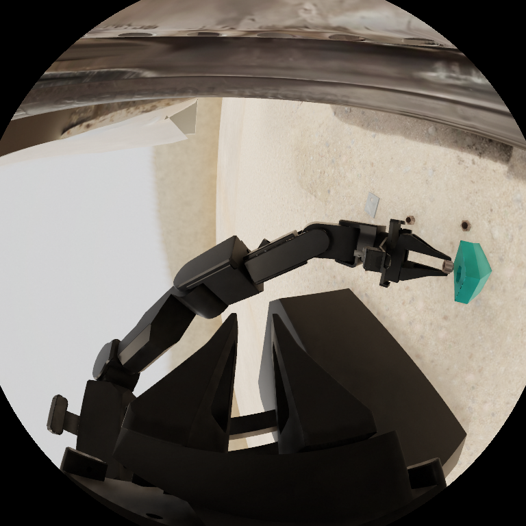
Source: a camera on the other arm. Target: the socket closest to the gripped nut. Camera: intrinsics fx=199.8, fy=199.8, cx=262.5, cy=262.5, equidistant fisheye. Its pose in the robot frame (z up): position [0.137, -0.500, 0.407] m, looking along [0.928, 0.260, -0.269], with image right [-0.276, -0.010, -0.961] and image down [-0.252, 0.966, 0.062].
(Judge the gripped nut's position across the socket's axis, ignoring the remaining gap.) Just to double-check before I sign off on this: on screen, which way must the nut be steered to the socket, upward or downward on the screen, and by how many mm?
Downward, 7.6 mm

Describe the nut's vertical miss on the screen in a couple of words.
Too far up

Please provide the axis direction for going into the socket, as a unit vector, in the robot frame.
[-0.85, 0.00, -0.53]

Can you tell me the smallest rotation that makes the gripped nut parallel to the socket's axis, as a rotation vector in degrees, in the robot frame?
[-1, 5, 1]

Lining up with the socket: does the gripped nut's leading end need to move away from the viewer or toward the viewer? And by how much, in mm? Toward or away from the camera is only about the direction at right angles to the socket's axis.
Can't tell exactly from this view: somewhere between 17.0 mm toward and 8.0 mm away. A closer look or another angle would help.
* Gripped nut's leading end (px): [452, 267]
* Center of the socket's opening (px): [458, 274]
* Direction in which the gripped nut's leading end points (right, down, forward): [0.80, 0.19, -0.56]
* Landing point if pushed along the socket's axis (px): [458, 269]
